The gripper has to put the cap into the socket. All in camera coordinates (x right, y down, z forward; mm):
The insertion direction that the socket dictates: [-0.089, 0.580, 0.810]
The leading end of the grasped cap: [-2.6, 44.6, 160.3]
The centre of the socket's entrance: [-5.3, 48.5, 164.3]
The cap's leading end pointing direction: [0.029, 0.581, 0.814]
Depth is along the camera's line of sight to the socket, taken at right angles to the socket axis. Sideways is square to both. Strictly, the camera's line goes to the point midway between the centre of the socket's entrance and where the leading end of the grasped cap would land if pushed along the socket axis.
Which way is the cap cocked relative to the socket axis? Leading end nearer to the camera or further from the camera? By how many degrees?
1° further
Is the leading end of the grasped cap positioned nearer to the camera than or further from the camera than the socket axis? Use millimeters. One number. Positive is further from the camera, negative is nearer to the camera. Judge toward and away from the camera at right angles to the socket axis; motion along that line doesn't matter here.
1
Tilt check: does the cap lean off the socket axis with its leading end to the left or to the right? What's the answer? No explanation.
right
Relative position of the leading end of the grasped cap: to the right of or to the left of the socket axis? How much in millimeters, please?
2 mm right
